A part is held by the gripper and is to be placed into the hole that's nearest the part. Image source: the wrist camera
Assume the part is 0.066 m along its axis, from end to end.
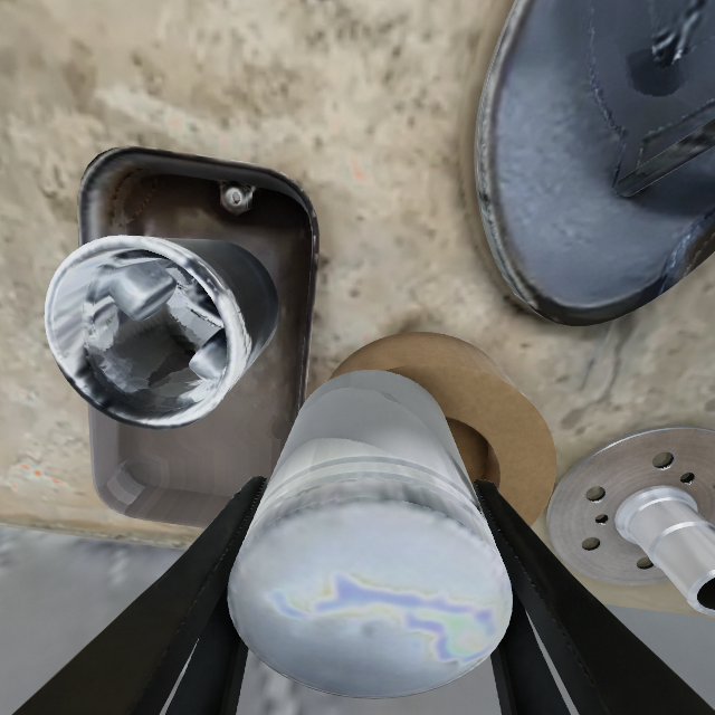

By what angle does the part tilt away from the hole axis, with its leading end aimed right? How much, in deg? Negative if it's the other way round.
-1
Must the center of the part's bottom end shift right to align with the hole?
Yes
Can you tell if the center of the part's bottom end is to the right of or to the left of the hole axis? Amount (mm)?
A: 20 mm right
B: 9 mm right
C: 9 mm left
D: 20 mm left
D
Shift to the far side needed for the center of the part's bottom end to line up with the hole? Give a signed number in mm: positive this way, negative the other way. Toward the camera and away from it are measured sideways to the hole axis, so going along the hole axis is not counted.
23
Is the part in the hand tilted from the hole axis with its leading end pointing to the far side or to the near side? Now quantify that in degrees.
0°
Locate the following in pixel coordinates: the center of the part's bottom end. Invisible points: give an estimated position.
[370, 442]
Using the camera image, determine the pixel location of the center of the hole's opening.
[425, 481]
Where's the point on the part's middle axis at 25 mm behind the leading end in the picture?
[371, 490]
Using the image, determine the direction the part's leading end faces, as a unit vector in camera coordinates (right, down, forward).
[0.03, -0.35, 0.94]
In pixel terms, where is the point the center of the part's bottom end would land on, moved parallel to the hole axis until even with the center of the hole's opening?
[370, 436]
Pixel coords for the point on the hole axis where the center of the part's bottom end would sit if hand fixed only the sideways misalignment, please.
[426, 488]
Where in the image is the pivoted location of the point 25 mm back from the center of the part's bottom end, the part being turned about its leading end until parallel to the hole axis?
[369, 490]
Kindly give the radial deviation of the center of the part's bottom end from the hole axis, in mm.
30
